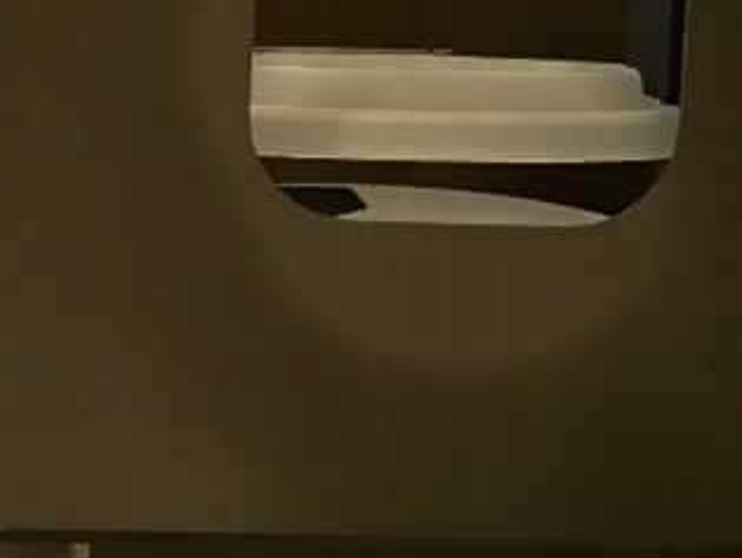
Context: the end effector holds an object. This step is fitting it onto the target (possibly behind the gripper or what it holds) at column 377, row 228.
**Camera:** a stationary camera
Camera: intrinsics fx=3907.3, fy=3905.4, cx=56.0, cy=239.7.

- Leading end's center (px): [374, 144]
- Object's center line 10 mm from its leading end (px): [376, 74]
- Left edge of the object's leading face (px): [59, 135]
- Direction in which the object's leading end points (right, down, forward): [-0.02, 1.00, 0.07]
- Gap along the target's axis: 11.7 mm
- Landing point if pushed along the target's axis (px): [370, 223]

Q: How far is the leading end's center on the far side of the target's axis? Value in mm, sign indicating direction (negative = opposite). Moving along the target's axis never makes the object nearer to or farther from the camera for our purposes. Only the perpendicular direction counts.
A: 3.2

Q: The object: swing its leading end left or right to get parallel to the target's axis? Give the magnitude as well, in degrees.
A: Left, 1 degree

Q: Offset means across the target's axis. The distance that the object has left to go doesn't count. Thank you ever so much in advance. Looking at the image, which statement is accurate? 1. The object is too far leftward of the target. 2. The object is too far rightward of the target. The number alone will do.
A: 1

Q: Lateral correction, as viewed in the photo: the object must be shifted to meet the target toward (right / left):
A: Right

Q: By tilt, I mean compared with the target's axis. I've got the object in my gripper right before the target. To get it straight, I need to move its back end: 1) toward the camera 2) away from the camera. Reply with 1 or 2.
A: 1

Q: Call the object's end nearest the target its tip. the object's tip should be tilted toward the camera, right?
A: no
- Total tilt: 7 degrees
